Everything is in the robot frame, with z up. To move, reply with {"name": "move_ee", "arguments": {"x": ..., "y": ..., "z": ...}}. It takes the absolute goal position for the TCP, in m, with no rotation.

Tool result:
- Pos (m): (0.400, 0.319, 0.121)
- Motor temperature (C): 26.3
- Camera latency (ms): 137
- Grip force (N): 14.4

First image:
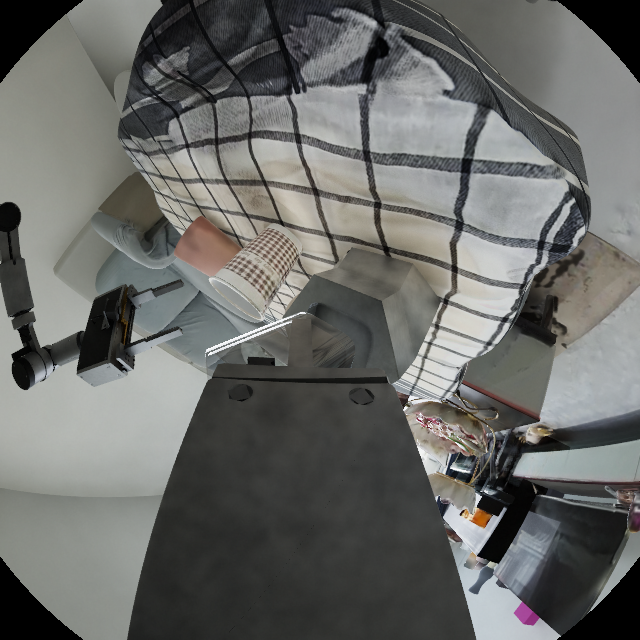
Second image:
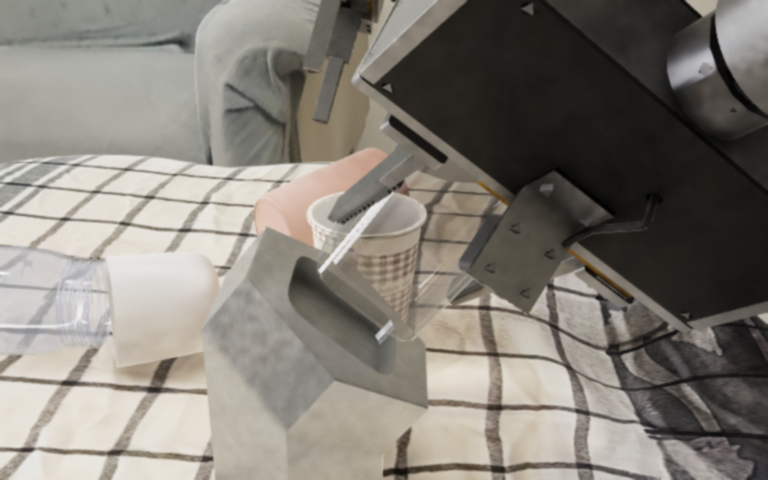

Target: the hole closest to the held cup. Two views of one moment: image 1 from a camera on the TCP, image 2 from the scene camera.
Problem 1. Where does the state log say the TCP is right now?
(0.400, 0.319, 0.121)
